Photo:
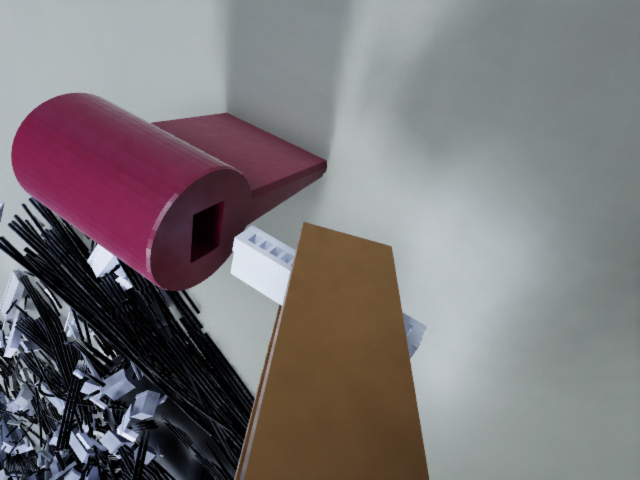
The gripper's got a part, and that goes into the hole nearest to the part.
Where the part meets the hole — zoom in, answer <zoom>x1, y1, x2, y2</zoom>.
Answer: <zoom>170, 140, 340, 310</zoom>
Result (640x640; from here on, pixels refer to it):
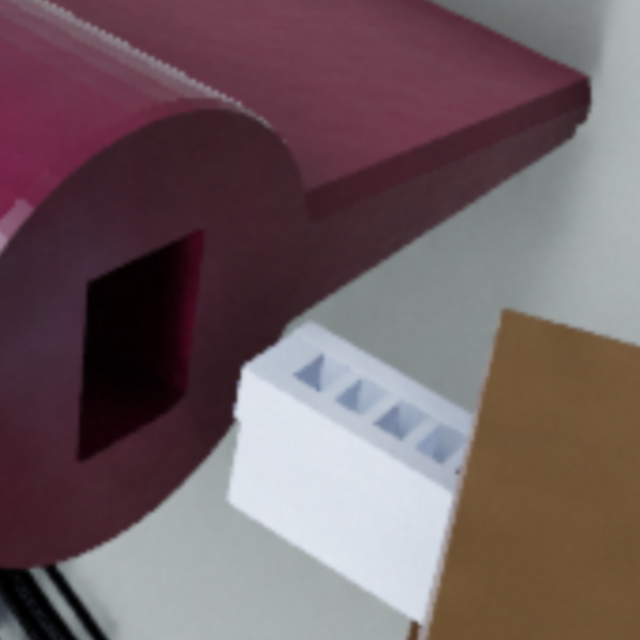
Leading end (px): [263, 408]
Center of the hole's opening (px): [140, 346]
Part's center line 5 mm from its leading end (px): [356, 464]
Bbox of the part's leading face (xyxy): [217, 317, 310, 498]
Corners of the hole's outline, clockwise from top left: [87, 280], [205, 226], [185, 401], [76, 465]
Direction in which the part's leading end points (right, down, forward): [-0.84, -0.47, 0.25]
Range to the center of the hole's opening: 6.1 cm
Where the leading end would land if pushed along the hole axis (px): [198, 368]
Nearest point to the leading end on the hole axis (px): [209, 389]
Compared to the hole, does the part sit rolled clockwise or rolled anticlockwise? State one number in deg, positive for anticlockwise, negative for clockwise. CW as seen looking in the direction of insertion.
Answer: 1
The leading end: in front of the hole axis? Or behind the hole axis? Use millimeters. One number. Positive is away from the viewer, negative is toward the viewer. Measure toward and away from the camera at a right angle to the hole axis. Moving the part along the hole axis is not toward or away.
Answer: 5
